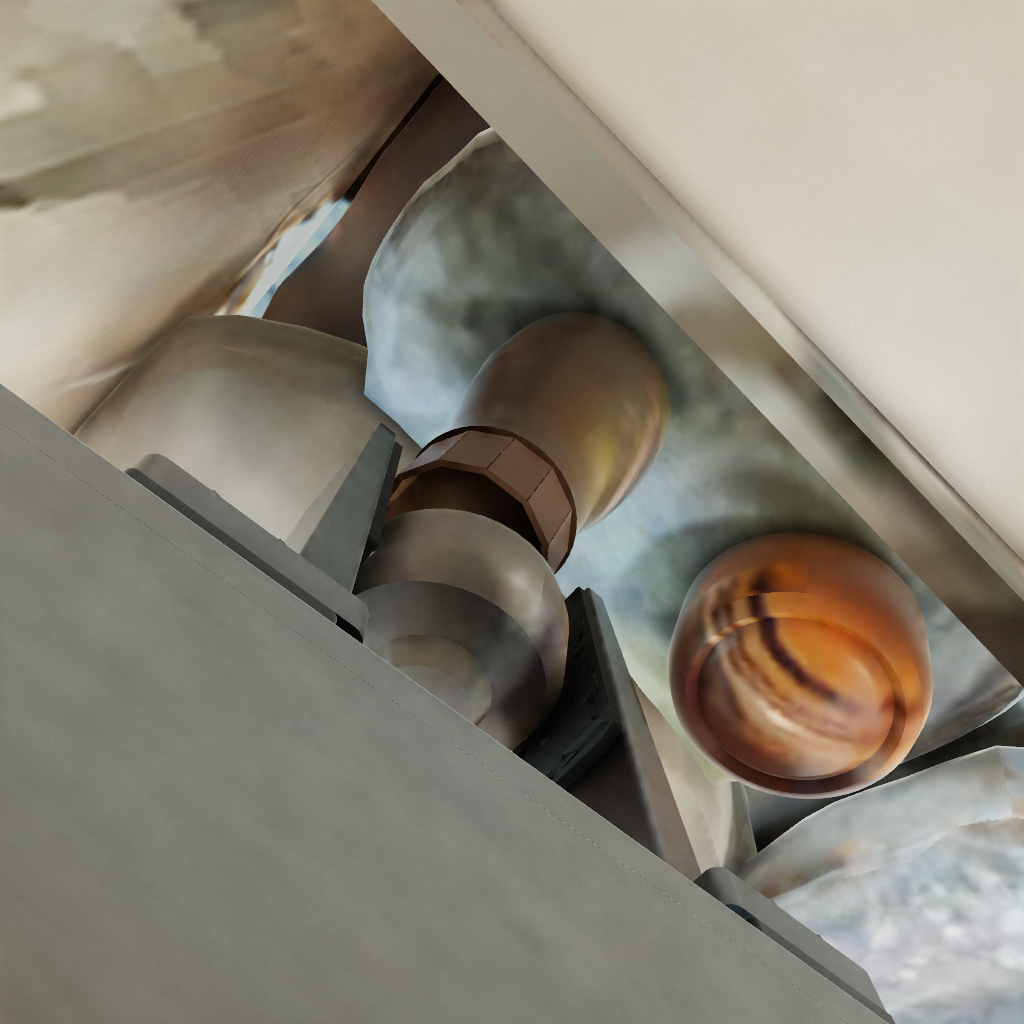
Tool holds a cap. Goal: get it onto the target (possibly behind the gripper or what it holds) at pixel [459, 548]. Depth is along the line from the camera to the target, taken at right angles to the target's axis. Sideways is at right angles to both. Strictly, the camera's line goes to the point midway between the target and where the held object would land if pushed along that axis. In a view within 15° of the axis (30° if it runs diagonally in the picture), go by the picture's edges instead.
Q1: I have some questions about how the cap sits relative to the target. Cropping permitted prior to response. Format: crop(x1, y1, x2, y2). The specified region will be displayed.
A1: crop(260, 330, 720, 790)
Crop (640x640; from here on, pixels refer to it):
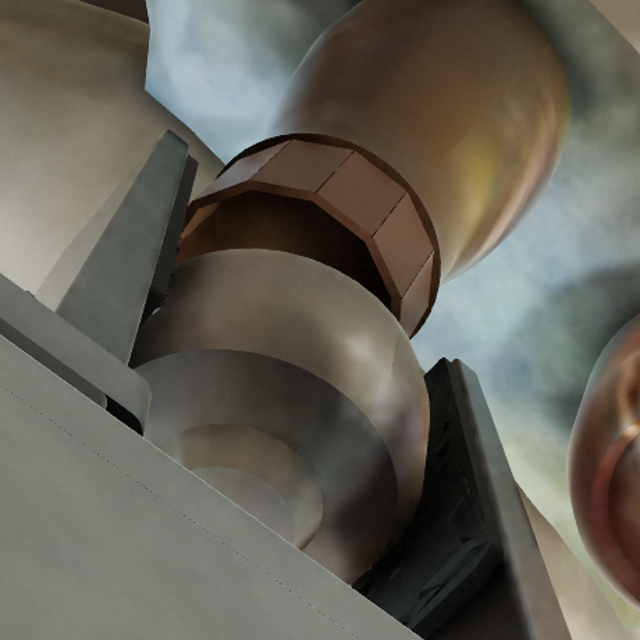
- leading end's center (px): [263, 389]
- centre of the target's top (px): [277, 304]
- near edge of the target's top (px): [347, 213]
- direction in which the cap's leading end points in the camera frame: [0.11, -0.48, 0.87]

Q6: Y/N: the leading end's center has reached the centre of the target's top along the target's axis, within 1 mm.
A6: no
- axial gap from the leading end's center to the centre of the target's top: 20 mm
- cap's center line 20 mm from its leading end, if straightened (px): [200, 473]
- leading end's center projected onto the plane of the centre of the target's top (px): [315, 320]

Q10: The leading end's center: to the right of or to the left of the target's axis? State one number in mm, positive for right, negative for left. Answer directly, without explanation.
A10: 6

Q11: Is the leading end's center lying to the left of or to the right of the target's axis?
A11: right

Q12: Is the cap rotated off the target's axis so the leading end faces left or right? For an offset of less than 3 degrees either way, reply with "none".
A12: left

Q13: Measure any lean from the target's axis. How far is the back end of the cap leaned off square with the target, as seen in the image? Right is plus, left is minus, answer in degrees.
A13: 12°
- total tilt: 12 degrees
